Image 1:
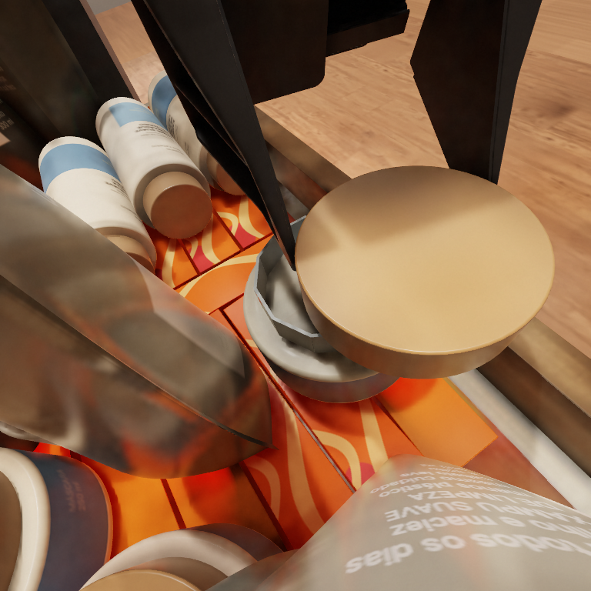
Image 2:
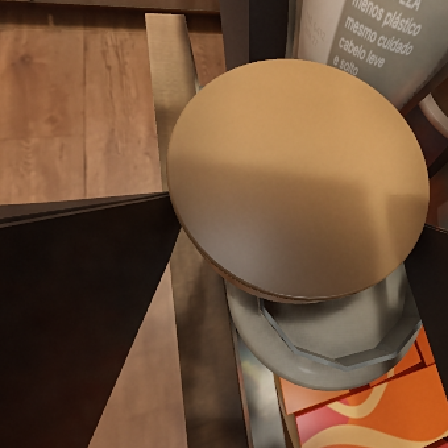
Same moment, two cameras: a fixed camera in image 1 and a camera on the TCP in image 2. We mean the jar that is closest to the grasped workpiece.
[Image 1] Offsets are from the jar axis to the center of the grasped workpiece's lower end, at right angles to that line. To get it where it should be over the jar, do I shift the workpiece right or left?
left
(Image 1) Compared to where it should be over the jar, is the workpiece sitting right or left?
right
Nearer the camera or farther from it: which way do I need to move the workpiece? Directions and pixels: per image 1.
Farther from it.
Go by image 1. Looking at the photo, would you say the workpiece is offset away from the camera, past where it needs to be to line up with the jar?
No
